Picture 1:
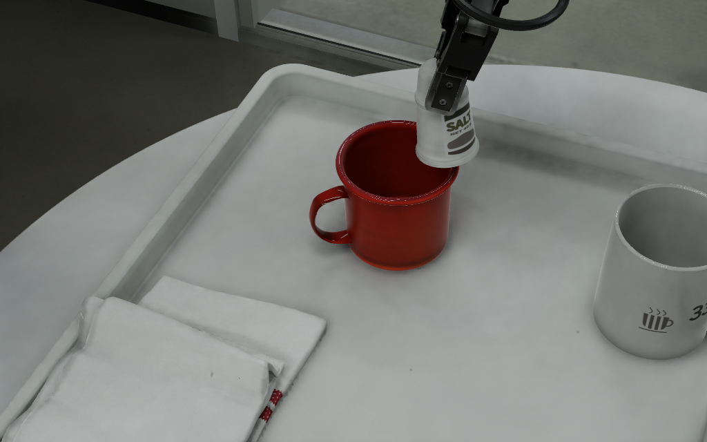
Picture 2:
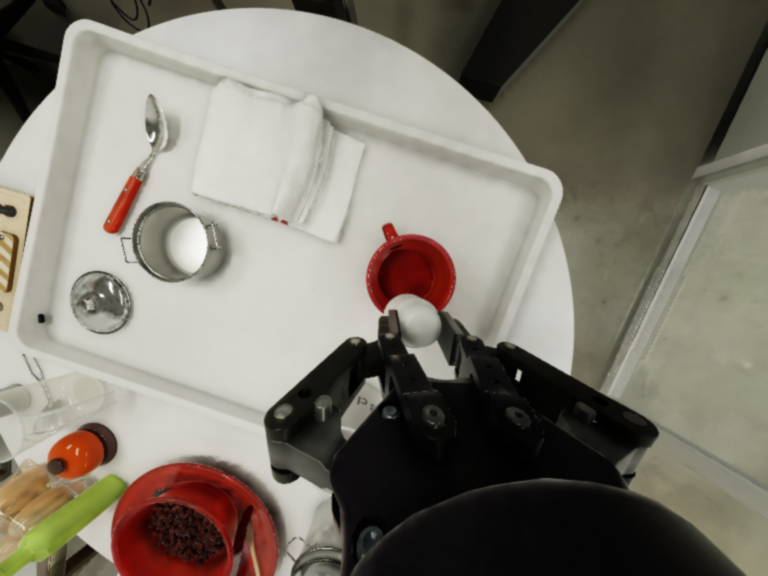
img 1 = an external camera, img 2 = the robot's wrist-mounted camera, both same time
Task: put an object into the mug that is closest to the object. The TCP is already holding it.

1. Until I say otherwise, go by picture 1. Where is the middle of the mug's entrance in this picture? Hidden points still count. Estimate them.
(397, 158)

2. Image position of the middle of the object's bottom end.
(447, 148)

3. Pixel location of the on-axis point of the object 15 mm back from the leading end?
(445, 132)

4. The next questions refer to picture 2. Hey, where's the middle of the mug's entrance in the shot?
(411, 279)

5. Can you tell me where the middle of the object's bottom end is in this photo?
(407, 317)

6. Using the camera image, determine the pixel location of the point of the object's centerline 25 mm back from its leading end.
(411, 319)

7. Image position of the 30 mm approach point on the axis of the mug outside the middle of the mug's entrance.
(413, 280)

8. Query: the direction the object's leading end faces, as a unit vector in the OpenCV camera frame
[-0.04, 0.05, 1.00]

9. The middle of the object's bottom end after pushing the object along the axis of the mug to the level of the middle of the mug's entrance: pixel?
(406, 314)

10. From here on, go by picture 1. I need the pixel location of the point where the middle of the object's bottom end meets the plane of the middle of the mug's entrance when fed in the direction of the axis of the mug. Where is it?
(446, 165)

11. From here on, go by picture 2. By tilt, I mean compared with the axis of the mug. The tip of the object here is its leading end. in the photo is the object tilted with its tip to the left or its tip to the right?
left

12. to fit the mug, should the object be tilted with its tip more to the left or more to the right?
right

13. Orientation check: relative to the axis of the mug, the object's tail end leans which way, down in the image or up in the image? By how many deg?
7.2° up

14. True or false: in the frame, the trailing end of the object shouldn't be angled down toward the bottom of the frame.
False

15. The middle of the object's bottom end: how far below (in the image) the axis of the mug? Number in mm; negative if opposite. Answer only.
36.0

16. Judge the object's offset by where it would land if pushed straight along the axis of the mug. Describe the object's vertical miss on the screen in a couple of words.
Too far down

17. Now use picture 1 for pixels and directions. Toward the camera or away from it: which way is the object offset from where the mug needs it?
Toward

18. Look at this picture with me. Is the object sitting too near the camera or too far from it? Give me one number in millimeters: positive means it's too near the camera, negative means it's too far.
+5.6 mm
